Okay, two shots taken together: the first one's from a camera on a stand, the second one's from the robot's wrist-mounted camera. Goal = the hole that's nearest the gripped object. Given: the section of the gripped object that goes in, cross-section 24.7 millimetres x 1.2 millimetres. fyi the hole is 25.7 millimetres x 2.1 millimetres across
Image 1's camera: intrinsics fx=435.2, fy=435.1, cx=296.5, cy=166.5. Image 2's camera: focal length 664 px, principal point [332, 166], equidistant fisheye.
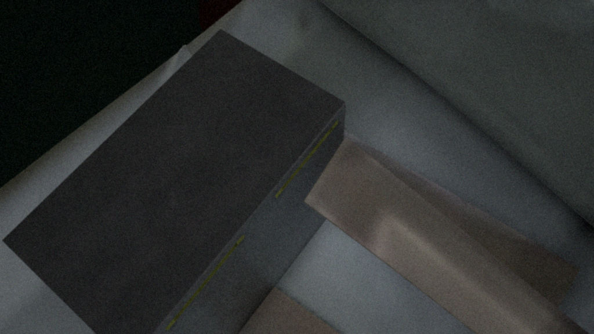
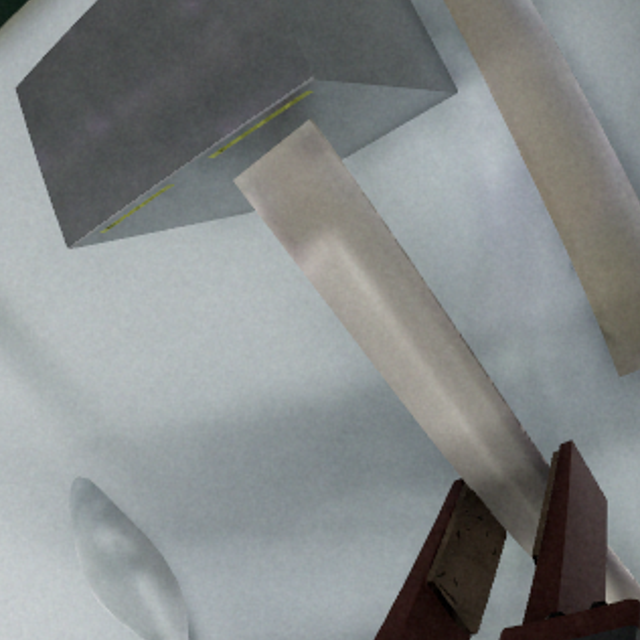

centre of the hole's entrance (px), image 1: [307, 157]
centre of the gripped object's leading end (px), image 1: [323, 167]
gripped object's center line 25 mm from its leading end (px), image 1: [388, 217]
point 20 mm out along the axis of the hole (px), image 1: [362, 193]
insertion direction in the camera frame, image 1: [-0.79, -0.53, 0.30]
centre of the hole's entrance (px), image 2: [257, 126]
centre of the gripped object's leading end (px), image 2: [268, 148]
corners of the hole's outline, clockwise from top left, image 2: [215, 152], [297, 97], [303, 97], [221, 152]
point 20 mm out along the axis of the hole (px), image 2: [293, 208]
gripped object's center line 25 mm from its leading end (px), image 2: [335, 238]
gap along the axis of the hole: 5.6 mm
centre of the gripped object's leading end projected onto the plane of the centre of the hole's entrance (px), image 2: [258, 125]
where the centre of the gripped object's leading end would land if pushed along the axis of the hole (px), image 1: [308, 157]
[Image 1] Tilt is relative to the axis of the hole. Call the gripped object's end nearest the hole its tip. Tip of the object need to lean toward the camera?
No
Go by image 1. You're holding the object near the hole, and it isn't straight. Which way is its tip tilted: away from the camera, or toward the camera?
toward
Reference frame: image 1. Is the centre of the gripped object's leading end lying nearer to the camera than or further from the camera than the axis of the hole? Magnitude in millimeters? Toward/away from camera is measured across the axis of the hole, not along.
further, 0.3 mm
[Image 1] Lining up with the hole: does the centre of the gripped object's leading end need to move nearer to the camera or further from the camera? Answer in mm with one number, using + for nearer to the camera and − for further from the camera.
+0.3
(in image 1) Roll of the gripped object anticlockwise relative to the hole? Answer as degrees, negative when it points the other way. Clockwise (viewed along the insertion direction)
-2
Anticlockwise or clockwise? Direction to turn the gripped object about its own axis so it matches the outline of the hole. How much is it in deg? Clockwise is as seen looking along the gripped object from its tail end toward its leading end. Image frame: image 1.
anticlockwise, 2°
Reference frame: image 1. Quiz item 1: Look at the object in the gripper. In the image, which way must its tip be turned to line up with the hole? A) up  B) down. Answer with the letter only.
B
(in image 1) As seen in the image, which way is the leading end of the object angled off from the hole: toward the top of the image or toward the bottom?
top
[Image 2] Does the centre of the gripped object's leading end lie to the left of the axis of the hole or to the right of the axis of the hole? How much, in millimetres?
right, 0.3 mm
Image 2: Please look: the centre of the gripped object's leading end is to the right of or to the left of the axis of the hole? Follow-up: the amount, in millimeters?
right, 0.3 mm
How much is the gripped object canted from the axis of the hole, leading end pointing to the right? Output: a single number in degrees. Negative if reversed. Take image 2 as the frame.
-13
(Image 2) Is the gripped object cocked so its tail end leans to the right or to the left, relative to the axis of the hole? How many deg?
right, 13°
